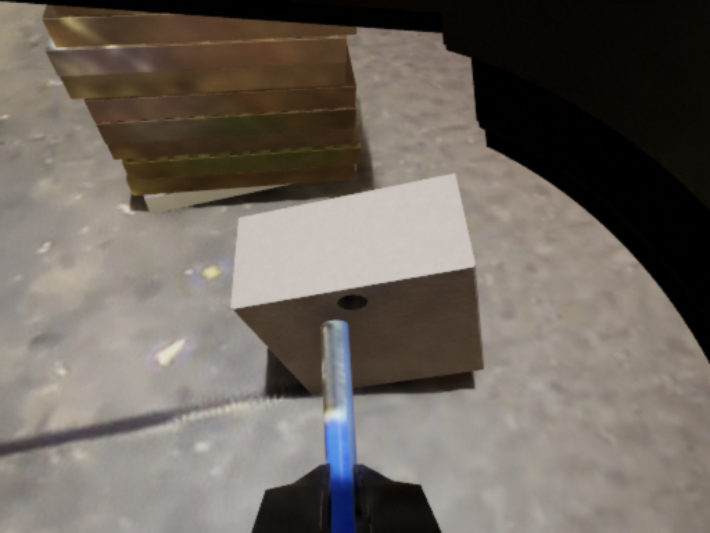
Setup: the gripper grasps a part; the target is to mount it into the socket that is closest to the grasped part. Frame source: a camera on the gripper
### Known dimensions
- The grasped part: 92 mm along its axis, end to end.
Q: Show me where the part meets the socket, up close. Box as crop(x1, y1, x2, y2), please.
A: crop(260, 280, 410, 430)
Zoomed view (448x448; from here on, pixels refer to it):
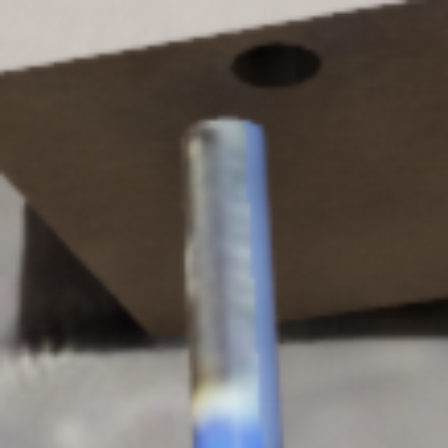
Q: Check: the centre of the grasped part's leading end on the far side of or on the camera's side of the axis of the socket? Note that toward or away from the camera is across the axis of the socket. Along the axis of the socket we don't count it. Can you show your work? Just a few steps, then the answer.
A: Leading end at (223, 136), socket at (276, 66)
Gap along the axis ≈ 5.2 mm
Pushed straight in, it lands at (221, 91)
Its miss has a component of 22.0 px away from the camera
Scale that way ≈ 4.82 px/mm
Offset = 22.0 / 4.82 = 4.6 mm
Answer: far side
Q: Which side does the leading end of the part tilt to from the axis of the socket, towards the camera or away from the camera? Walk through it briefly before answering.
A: Leading end at (223, 136)
30 mm back along its center line: (237, 439)
If it were straight, that would be at (234, 434)
The difference has a component of 5.3 px away from the camera
At about 3.28 px/mm, that's 5.3 / 3.28 = 1.6 mm
Its rear end leans asin(1.6 / 30) = 3° that way, so its leading end points towards the camera
Answer: towards
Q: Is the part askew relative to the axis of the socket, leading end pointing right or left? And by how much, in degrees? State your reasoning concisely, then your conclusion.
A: Leading end at (223, 136)
30 mm back along its center line: (237, 439)
If it were straight, that would be at (234, 434)
The difference has a component of 2.7 px right
At about 10.97 px/mm, that's 2.7 / 10.97 = 0.2 mm
Its rear end leans asin(0.2 / 30) = 0° that way
Answer: 0°
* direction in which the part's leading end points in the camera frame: [-0.06, -0.86, 0.51]
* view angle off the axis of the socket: 60°
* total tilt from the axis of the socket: 3°
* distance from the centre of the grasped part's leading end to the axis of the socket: 7.3 mm
